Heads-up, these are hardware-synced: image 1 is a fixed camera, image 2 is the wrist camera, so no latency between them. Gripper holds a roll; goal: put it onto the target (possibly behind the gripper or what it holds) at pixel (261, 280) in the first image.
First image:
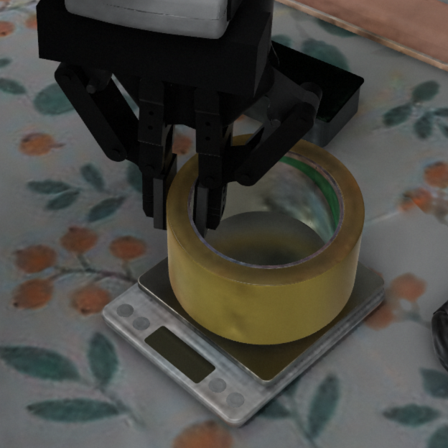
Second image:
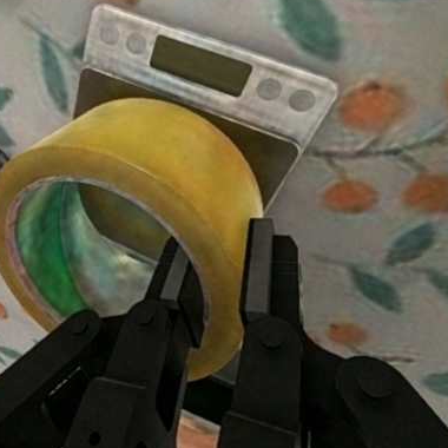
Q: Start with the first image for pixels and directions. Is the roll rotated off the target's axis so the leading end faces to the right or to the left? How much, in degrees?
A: 1 deg left
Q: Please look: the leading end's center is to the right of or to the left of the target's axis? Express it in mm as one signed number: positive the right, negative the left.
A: 0.2
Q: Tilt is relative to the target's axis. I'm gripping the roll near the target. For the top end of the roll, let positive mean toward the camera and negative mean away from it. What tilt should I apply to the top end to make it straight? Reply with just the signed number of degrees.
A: -5
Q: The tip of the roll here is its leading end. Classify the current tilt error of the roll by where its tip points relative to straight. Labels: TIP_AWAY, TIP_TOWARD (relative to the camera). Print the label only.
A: TIP_AWAY
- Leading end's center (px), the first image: (262, 266)
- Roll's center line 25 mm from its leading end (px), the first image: (263, 237)
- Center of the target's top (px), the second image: (154, 187)
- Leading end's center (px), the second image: (147, 201)
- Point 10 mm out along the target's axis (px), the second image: (148, 199)
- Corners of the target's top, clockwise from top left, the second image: (80, 61), (307, 146), (215, 291), (56, 214)
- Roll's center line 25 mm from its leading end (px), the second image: (126, 232)
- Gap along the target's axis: 11.3 mm
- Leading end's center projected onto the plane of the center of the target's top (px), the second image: (154, 188)
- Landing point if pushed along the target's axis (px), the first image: (261, 279)
